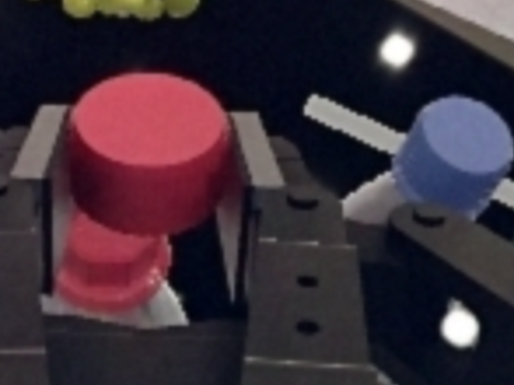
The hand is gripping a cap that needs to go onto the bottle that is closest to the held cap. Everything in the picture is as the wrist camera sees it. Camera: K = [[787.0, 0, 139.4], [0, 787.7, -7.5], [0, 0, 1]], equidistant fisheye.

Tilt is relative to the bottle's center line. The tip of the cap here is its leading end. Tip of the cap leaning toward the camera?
Yes
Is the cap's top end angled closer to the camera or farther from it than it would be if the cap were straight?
It's angled farther from the camera.
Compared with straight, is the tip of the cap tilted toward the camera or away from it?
The tip is tilted 11.2° toward the camera.
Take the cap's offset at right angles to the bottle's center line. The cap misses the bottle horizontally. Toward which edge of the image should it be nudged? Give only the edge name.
left
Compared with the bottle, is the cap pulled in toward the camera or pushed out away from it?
Pulled in
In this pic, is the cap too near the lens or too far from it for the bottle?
Too near
